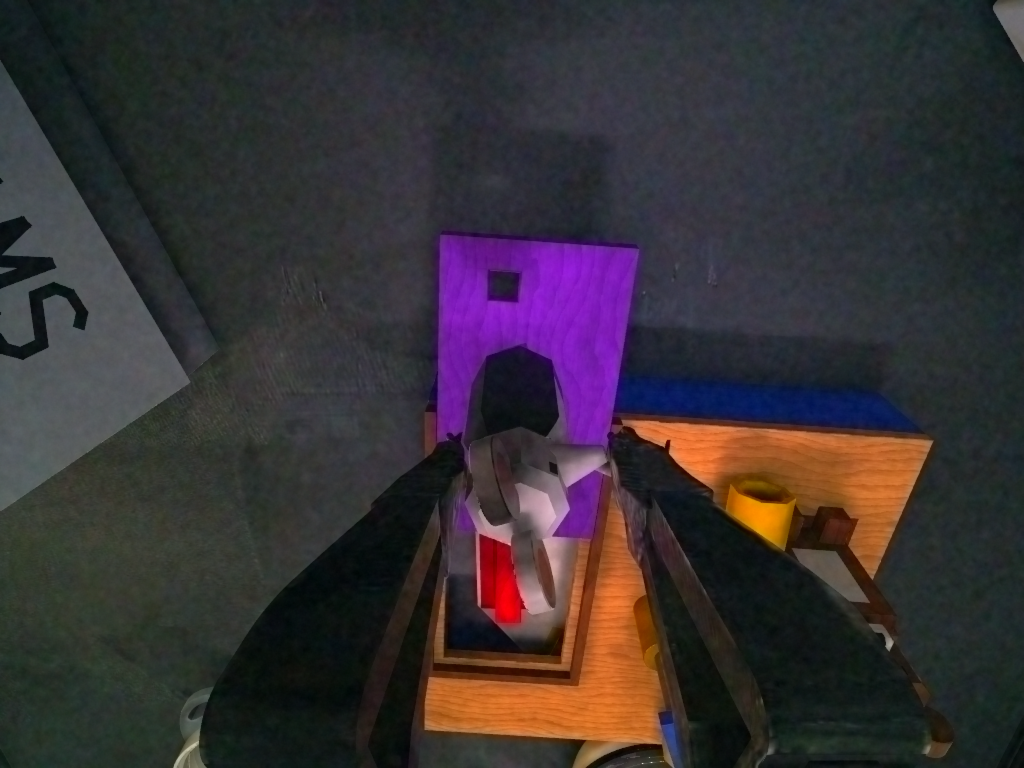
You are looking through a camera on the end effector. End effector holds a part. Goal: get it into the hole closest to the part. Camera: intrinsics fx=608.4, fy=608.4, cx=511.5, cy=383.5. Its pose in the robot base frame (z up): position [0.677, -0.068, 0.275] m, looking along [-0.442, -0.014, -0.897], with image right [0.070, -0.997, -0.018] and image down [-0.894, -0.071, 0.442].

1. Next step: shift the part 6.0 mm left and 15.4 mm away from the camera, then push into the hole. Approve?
Not yet. That move goes the wrong way. Twist the part 23 degrees clockwise, as seen from its back end. Shift the part 6.0 mm left and 15.4 mm toward the camera. Then push it straight in.

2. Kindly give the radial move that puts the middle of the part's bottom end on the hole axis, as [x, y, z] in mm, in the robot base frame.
[15.3, 6.2, 0.0]

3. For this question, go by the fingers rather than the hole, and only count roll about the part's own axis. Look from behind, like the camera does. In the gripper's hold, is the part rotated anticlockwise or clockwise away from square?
It's rotated anticlockwise by 18 degrees.

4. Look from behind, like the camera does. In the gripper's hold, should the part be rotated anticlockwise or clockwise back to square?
It should be rotated clockwise by 18 degrees.

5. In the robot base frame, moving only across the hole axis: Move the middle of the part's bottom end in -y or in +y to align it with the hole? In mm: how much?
6.2 mm +y

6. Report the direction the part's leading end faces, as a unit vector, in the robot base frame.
[0.01, 0.01, -1.00]
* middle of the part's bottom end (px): [516, 355]
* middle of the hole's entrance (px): [504, 286]
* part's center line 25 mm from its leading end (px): [516, 388]
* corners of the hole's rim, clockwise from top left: [489, 270], [520, 272], [518, 302], [487, 300]
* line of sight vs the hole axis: 17 degrees
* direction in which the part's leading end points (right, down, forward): [0.01, -0.45, 0.89]
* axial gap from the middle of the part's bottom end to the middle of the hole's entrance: 28.2 mm
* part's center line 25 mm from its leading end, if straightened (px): [515, 387]
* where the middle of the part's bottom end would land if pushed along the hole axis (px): [517, 326]
